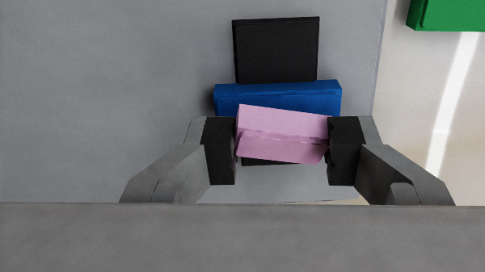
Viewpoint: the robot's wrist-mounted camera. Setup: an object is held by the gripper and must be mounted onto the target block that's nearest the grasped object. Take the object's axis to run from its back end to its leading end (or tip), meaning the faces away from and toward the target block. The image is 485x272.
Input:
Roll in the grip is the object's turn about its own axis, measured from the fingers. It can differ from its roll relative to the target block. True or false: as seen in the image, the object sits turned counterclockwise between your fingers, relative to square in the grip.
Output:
False

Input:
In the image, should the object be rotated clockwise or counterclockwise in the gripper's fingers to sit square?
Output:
counterclockwise

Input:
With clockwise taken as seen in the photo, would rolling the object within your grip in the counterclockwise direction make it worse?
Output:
No

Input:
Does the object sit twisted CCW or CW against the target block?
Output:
It sits twisted 12.1° CW.

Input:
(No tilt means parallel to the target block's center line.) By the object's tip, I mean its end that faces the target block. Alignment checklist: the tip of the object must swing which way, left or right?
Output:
left

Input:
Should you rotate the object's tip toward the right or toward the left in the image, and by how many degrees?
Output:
Toward the left, 7.3°

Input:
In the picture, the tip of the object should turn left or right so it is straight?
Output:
left

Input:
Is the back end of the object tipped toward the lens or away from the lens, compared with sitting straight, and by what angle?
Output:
Away from the lens, 25.5°

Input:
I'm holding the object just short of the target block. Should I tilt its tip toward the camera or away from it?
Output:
Away from the camera.

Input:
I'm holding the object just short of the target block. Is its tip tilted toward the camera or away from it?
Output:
Toward the camera.
